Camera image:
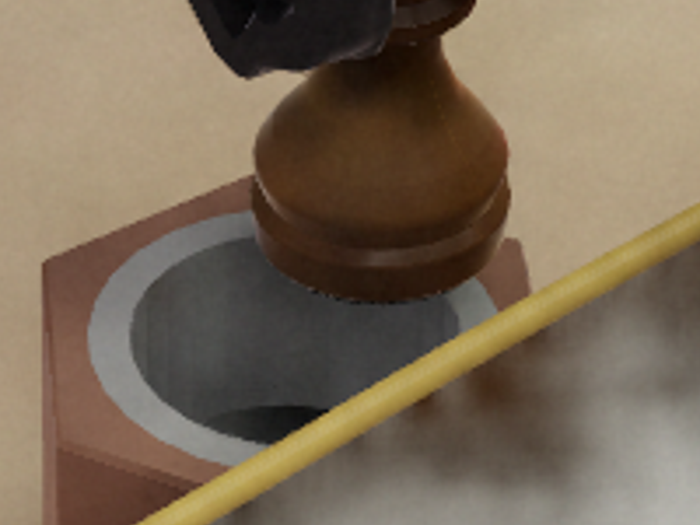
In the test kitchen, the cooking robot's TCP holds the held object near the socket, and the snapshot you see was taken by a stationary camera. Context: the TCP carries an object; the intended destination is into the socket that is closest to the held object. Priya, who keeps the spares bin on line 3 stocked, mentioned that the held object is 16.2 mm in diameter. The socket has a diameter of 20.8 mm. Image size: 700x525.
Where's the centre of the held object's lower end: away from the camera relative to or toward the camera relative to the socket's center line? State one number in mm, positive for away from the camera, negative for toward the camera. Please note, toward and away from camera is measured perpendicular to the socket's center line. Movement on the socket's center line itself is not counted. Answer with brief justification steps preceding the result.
Lower end at (379, 236), socket at (295, 337)
Gap along the axis ≈ 3.8 mm
Pushed straight in, it lands at (376, 283)
Its miss has a component of 57.1 px away from the camera
Scale that way ≈ 10.09 px/mm
Offset = 57.1 / 10.09 = 5.7 mm
So: 5.7
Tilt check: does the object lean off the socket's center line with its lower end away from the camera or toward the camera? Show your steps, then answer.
Lower end at (379, 236)
10 mm back along its center line: (381, 104)
If it were straight, that would be at (386, 108)
The difference has a component of 4.4 px away from the camera
At about 9.82 px/mm, that's 4.4 / 9.82 = 0.4 mm
Its top leans asin(0.4 / 10) = 2° that way, so its lower end points toward the camera
So: Toward
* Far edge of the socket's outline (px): (301, 233)
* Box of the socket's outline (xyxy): [129, 233, 462, 446]
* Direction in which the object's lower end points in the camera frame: [0.04, 0.77, 0.64]
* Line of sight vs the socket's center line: 50 deg
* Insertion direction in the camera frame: [0.02, 0.74, 0.68]
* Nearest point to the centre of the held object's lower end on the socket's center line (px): (297, 290)
